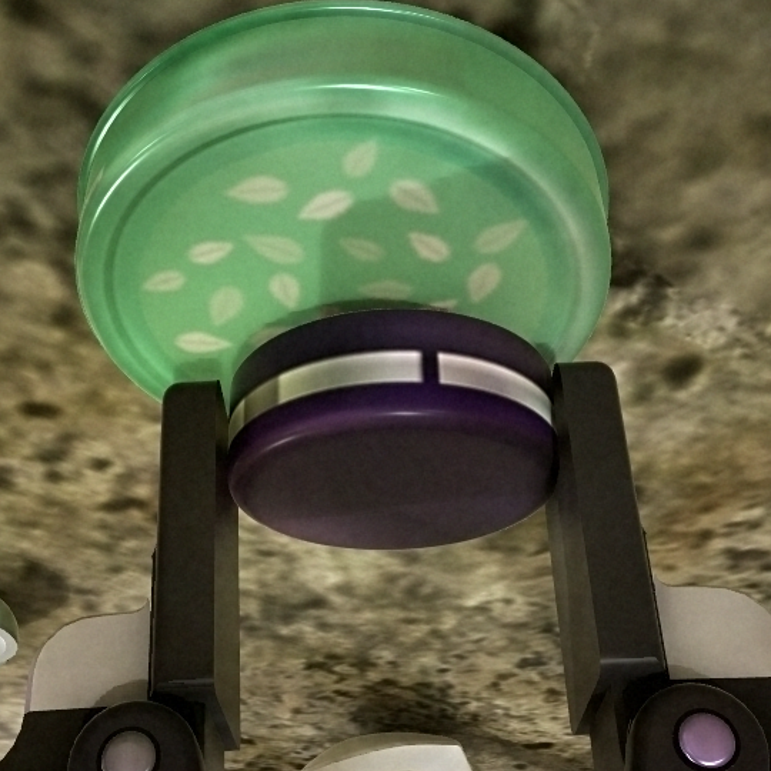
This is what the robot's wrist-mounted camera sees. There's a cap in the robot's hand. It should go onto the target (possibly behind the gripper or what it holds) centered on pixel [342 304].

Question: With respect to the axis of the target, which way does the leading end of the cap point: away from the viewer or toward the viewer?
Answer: toward
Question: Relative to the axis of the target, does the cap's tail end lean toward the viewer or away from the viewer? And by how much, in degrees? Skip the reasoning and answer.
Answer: away, 9 degrees
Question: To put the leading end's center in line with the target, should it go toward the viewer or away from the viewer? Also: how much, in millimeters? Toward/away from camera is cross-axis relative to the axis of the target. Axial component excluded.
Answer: toward, 2 mm
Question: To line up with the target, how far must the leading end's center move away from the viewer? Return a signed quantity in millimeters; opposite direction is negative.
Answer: -2
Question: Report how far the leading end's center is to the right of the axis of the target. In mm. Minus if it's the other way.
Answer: 6
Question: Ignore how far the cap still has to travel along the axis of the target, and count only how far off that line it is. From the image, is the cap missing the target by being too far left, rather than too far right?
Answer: No
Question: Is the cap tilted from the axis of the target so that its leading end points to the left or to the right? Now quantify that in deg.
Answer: 0 degrees
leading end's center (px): x=390, y=393
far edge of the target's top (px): x=348, y=454
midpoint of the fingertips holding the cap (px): x=389, y=408
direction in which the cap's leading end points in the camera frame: [-0.01, -0.90, 0.43]
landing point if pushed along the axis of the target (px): x=387, y=316
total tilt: 9 degrees
